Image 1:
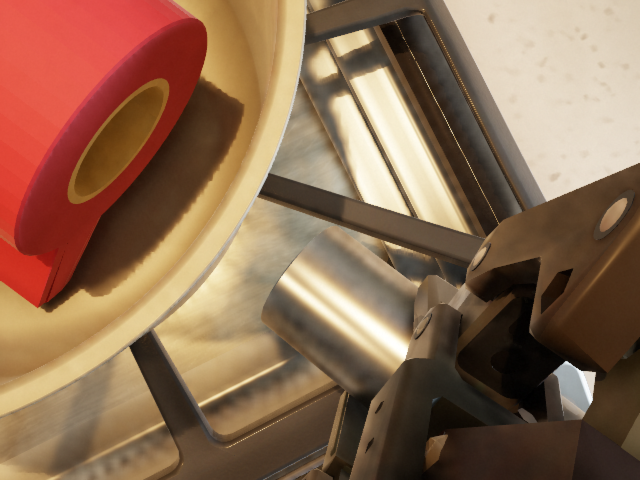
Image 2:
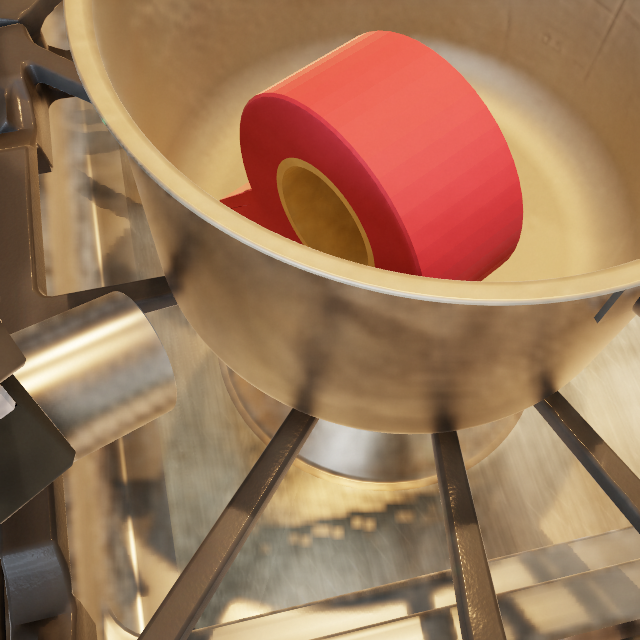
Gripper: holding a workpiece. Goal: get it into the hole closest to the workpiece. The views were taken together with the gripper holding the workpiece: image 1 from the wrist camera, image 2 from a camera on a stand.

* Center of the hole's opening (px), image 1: (120, 142)
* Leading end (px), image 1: (300, 274)
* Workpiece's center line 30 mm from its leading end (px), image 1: (393, 347)
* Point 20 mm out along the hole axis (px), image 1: (183, 189)
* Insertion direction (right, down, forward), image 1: [-0.80, -0.60, 0.00]
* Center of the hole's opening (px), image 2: (323, 225)
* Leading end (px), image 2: (141, 351)
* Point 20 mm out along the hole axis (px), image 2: (263, 266)
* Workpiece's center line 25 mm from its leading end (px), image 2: (40, 399)
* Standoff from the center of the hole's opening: 57.0 mm
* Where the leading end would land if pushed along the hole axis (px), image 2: (324, 227)
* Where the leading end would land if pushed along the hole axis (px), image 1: (122, 140)
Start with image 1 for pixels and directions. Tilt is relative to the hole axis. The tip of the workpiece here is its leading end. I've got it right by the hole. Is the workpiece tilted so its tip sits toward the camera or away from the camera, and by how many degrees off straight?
Tip away from the camera, 14°
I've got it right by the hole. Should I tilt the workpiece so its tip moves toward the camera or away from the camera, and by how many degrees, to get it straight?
Tip toward the camera, 14°
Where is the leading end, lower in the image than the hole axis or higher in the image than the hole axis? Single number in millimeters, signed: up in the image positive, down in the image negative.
0.5
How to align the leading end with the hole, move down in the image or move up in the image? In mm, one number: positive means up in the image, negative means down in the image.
-0.5
